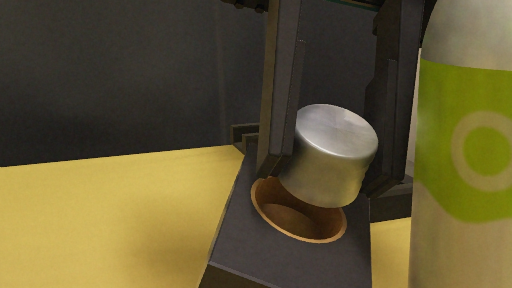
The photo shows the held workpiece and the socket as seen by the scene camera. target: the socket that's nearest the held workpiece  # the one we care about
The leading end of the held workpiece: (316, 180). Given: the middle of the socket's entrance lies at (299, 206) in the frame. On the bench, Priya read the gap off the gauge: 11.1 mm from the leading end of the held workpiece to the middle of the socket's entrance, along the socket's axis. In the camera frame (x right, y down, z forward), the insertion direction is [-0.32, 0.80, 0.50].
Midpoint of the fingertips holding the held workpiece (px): (326, 176)
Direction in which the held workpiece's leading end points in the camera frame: [-0.22, 0.78, 0.58]
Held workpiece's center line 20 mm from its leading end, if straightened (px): (340, 132)
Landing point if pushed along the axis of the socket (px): (304, 204)
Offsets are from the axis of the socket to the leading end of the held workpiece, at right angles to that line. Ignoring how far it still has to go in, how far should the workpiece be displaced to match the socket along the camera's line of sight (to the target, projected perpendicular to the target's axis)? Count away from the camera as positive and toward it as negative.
-2.4 mm
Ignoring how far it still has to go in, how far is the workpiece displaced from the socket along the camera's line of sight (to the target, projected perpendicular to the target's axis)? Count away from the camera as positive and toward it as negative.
+2.4 mm
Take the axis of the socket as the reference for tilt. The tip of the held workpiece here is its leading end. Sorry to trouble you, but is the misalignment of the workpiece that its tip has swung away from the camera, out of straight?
Yes
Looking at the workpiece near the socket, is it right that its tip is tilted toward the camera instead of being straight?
No
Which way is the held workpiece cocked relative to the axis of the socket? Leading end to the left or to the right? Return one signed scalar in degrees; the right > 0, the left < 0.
4
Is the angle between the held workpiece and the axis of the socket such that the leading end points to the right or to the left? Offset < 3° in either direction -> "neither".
Right
